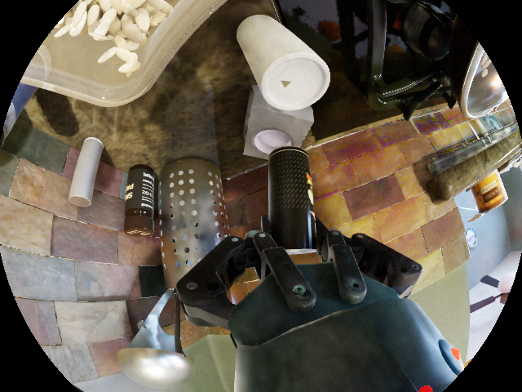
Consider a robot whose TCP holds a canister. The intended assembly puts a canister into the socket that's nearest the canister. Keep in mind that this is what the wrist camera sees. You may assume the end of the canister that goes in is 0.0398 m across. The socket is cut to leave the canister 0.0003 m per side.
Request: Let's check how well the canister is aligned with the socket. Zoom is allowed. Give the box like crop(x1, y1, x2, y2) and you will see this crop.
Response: crop(190, 100, 410, 320)
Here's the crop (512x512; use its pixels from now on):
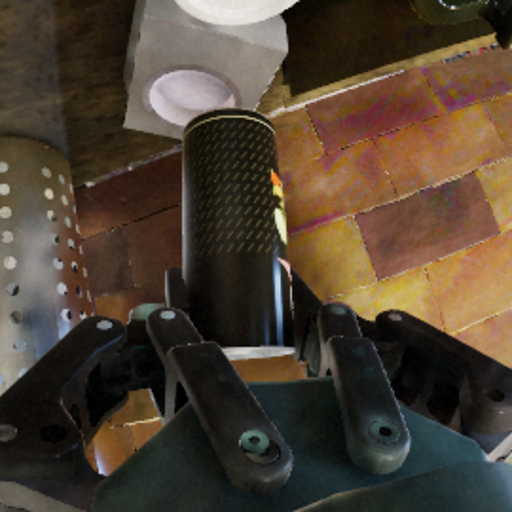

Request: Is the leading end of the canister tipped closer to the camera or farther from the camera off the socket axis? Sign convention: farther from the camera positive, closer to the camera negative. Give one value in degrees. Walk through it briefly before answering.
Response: Leading end at [228, 134]
50 mm back along its center line: [236, 245]
If it were straight, that would be at [221, 241]
The difference has a component of 3.7 px farther from the camera
At about 1.09 px/mm, that's 3.7 / 1.09 = 3.4 mm
Its rear end leans asin(3.4 / 50) = 4° that way, so its leading end points closer to the camera
Final answer: -4

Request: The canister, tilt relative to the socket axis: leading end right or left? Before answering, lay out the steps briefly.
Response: Leading end at [228, 134]
50 mm back along its center line: [236, 245]
If it were straight, that would be at [221, 241]
The difference has a component of 16.2 px right
At about 2.66 px/mm, that's 16.2 / 2.66 = 6.1 mm
Its rear end leans asin(6.1 / 50) = 7° that way, so its leading end points left
Final answer: Left

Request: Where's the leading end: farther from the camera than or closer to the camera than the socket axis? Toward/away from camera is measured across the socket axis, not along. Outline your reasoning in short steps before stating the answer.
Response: Leading end at [228, 134], socket at [191, 100]
Gap along the axis ≈ 23.4 mm
Pushed straight in, it lands at [230, 94]
Its miss has a component of 10.1 px closer to the camera
Scale that way ≈ 1.44 px/mm
Offset = 10.1 / 1.44 = 7.0 mm
Final answer: Closer

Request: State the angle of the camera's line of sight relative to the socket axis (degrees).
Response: 48°

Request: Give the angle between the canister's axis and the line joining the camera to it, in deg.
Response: 56°

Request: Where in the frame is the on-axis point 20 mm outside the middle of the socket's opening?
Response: [187, 133]

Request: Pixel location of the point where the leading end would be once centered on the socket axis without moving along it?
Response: [186, 139]
